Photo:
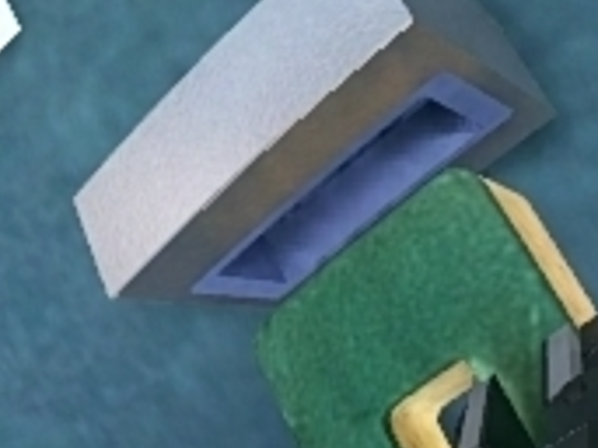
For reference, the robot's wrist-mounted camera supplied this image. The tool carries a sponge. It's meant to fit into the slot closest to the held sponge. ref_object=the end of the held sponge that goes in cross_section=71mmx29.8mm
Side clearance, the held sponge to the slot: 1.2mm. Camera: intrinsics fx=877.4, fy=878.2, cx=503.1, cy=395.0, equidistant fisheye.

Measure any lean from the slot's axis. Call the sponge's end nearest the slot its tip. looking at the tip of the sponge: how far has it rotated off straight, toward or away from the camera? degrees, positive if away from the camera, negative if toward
+3°
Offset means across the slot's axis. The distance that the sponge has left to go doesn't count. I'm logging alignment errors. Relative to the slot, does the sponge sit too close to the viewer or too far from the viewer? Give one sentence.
It sits too close to the viewer.
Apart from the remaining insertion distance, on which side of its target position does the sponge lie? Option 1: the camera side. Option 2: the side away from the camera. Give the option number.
1
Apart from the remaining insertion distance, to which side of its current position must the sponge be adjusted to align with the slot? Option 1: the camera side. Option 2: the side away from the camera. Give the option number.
2
